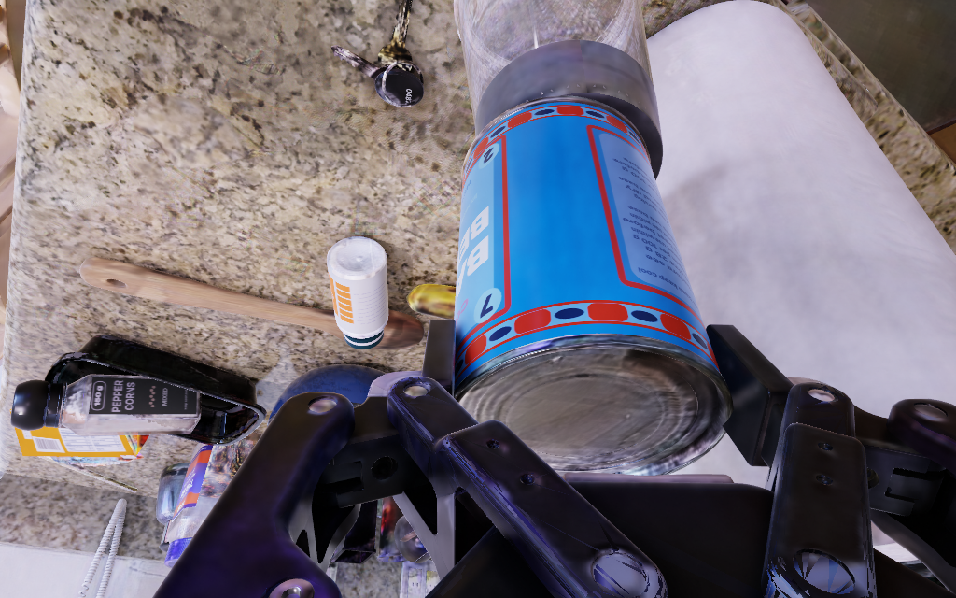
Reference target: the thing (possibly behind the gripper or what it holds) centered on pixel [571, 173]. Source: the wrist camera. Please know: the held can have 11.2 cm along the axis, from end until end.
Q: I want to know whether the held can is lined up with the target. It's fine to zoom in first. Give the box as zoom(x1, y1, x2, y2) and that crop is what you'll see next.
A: zoom(310, 20, 860, 570)
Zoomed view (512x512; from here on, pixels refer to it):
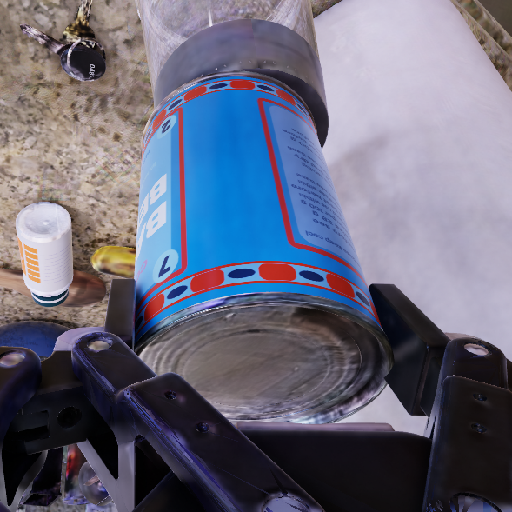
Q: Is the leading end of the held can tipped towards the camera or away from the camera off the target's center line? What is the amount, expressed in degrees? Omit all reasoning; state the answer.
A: 6.2° away
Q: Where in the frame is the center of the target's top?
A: [243, 142]
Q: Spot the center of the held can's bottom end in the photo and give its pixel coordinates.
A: [227, 152]
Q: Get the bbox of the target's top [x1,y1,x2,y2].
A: [161, 69, 329, 200]
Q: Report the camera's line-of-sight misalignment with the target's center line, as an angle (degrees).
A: 41.4
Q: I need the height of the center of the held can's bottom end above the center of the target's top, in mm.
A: 5.0
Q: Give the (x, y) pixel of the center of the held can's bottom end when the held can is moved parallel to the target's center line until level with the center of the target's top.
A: [226, 144]
